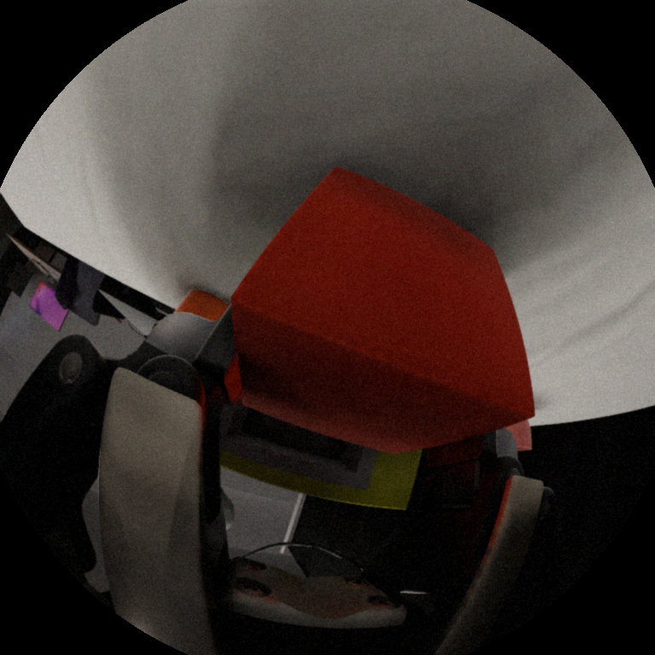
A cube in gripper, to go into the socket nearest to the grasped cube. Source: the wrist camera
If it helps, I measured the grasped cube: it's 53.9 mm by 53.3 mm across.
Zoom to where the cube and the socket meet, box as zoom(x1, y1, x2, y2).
zoom(180, 240, 510, 570)
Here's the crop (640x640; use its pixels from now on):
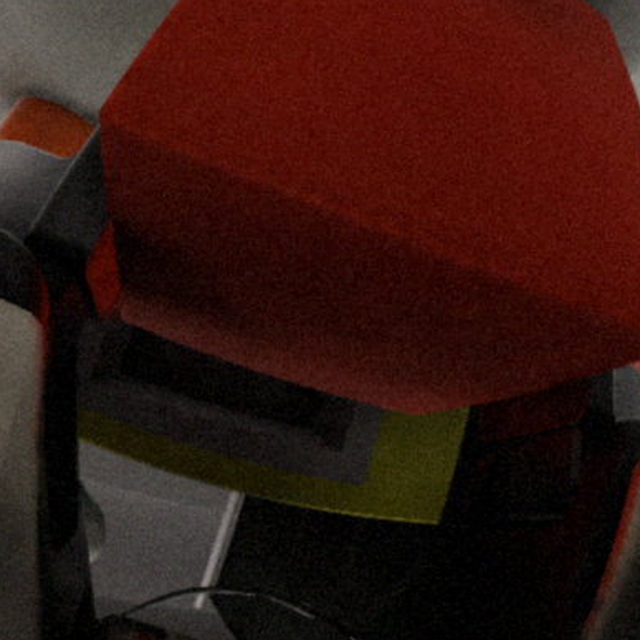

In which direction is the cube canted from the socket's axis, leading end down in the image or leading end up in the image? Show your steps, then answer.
Leading end at (314, 241)
50 mm back along its center line: (464, 57)
If it were straight, that would be at (428, 116)
The difference has a component of 73.2 px up in the image
At about 8.58 px/mm, that's 73.2 / 8.58 = 8.5 mm
Its rear end leans asin(8.5 / 50) = 10° that way, so its leading end points down in the image
So: down

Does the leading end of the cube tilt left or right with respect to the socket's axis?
left

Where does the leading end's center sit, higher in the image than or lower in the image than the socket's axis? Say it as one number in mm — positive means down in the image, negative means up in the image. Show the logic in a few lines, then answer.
Leading end at (314, 241), socket at (253, 300)
Gap along the axis ≈ 16.0 mm
Pushed straight in, it lands at (298, 258)
Its miss has a component of 43.1 px up in the image
Scale that way ≈ 4.55 px/mm
Offset = 43.1 / 4.55 = 9.5 mm
So: -9.5

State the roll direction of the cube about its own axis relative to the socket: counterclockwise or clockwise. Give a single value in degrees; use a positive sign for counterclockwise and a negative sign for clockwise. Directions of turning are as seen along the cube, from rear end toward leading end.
-2

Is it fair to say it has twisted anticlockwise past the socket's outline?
No

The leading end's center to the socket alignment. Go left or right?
left

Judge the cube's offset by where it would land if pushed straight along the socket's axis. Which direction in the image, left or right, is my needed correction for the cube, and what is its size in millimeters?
Left, 9.6 mm

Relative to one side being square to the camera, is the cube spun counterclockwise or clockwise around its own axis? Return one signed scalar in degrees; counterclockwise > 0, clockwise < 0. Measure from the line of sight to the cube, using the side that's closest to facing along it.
22
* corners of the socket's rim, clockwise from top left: (175, 149), (398, 222), (342, 452), (91, 377)
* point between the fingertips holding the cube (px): (384, 122)
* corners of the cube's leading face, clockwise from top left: (226, 90), (445, 182), (416, 416), (120, 320)
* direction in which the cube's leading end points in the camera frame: [-0.28, 0.51, 0.81]
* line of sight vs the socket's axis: 8°
